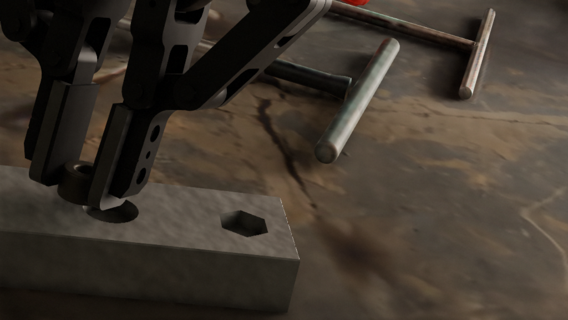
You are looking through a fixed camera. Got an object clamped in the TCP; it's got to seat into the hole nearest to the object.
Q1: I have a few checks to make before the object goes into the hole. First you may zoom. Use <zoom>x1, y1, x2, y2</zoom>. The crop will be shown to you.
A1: <zoom>0, 90, 220, 310</zoom>
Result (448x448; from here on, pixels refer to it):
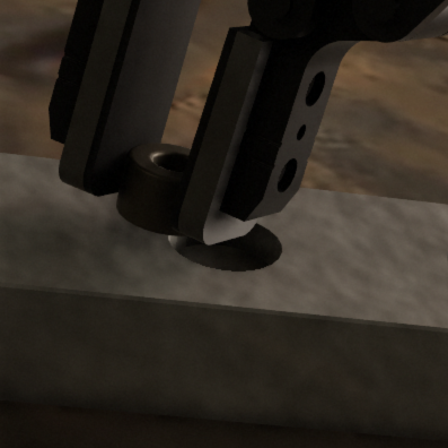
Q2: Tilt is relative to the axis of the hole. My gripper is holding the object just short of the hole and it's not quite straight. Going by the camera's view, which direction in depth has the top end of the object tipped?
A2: Away from the camera
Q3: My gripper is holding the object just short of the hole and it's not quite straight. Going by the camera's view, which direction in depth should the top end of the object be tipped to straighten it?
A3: Toward the camera
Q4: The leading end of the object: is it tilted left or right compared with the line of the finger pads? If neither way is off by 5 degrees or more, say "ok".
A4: ok
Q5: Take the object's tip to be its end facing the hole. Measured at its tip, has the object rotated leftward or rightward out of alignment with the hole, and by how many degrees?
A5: Leftward, 4°
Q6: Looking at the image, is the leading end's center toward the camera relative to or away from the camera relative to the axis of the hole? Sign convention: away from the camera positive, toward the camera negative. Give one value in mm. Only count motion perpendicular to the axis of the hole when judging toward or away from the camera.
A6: -2.1
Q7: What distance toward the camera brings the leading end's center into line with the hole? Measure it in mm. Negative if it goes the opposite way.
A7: -2.1
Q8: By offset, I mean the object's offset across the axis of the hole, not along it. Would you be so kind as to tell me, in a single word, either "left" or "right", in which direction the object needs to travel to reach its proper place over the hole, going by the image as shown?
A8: right
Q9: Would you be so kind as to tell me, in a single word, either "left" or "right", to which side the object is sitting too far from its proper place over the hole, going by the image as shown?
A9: left
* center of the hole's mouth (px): (225, 242)
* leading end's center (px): (162, 216)
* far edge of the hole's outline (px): (229, 215)
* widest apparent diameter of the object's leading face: 97 px
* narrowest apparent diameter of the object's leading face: 38 px
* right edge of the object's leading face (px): (210, 226)
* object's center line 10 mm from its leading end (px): (174, 165)
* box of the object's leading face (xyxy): [115, 195, 210, 237]
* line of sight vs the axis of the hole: 61 degrees
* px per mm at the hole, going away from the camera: 2.7
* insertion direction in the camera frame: [-0.21, 0.89, 0.42]
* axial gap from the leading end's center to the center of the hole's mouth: 4.4 mm
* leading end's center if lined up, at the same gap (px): (229, 220)
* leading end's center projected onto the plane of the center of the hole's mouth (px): (159, 237)
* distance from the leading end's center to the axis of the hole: 11.8 mm
